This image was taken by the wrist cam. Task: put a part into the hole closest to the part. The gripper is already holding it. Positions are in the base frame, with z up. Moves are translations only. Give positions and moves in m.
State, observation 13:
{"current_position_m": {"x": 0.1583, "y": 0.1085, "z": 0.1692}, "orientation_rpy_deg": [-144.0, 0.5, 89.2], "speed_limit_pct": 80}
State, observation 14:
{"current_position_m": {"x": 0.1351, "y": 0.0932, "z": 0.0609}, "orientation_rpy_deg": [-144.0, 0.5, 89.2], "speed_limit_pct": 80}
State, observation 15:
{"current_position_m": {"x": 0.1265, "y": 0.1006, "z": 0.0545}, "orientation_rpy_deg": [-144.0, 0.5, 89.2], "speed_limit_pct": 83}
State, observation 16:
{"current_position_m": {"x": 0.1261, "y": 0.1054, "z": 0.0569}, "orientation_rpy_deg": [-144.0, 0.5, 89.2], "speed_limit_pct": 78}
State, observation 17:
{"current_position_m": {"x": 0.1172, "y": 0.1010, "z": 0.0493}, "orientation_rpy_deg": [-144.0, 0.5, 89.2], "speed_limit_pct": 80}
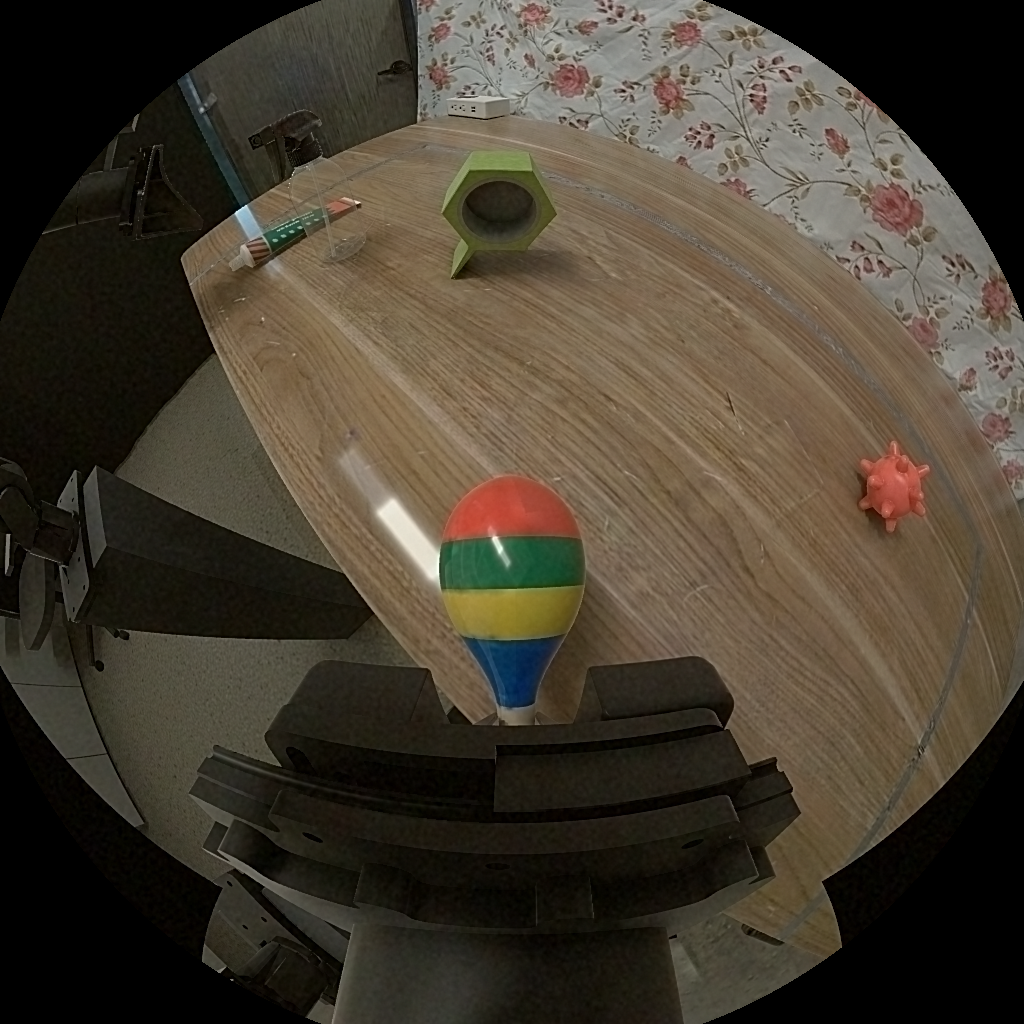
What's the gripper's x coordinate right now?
0.1172 m

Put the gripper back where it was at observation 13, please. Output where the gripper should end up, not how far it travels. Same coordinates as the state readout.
{"x": 0.1583, "y": 0.1085, "z": 0.1692}

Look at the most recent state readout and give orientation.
[-144.0, 0.5, 89.2]
